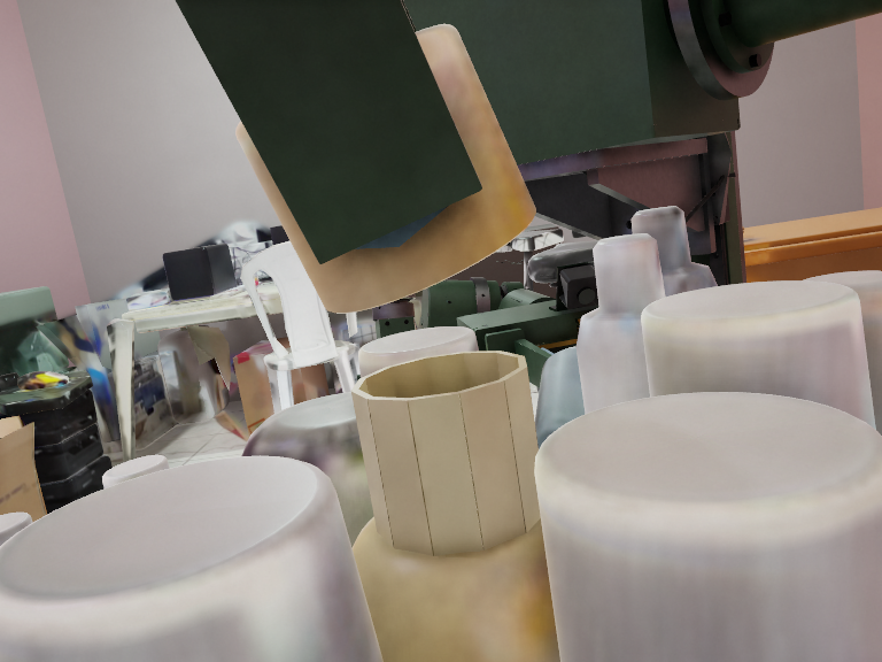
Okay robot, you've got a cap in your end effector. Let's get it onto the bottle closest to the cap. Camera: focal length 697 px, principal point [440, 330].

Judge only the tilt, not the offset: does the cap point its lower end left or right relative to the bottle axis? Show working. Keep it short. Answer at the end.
Lower end at [429, 258]
10 mm back along its center line: [404, 205]
If it were straight, that would be at [420, 199]
The difference has a component of 16.3 px left
At about 5.91 px/mm, that's 16.3 / 5.91 = 2.8 mm
Its back end leans asin(2.8 / 10) = 16° that way, so its lower end points right
=> Right
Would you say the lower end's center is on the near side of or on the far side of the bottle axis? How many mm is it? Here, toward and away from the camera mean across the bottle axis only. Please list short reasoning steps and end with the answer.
Lower end at [429, 258], bottle at [439, 373]
Gap along the axis ≈ 22.4 mm
Pushed straight on, it lands at [449, 383]
Its miss has a component of 11.4 px to the near side
Scale that way ≈ 1.3 px/mm
Offset = 11.4 / 1.3 = 8.8 mm
=> Near side, 8.8 mm
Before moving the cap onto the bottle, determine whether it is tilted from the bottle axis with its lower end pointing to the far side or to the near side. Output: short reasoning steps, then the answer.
If it were straight, the cap would be seen about 86° from end-on
It's seen about 79° from end-on
Its back end leans 86 - 79 = 7° to the near side, so its lower end points to the far side
=> Far side
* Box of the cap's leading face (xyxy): [326, 207, 537, 315]
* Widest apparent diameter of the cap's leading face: 231 px
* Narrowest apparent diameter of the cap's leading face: 47 px
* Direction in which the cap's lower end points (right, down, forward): [0.41, 0.86, 0.30]
